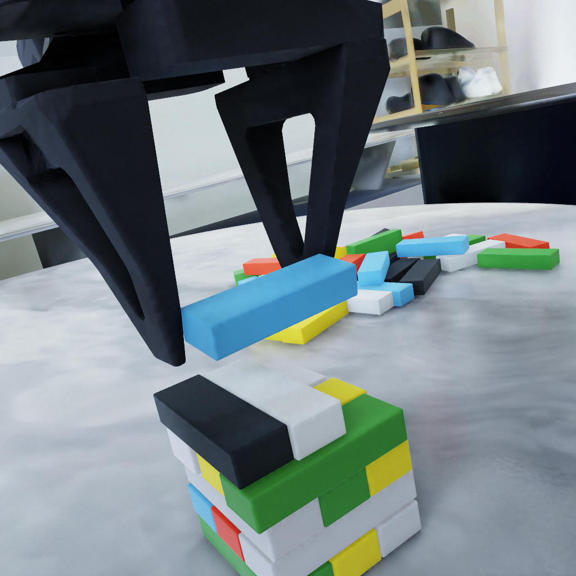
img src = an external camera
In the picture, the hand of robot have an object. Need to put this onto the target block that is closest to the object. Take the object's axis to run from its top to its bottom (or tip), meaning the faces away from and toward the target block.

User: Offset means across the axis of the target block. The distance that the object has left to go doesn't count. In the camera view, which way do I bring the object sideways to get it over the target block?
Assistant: To the right

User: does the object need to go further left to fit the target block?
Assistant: no

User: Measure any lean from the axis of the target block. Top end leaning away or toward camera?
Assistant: toward

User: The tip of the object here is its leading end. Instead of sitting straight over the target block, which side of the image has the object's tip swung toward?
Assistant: Left

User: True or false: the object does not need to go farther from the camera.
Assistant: False

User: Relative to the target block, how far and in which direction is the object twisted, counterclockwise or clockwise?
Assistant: It's twisted 2.8° counterclockwise.

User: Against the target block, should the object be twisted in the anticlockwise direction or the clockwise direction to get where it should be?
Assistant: clockwise
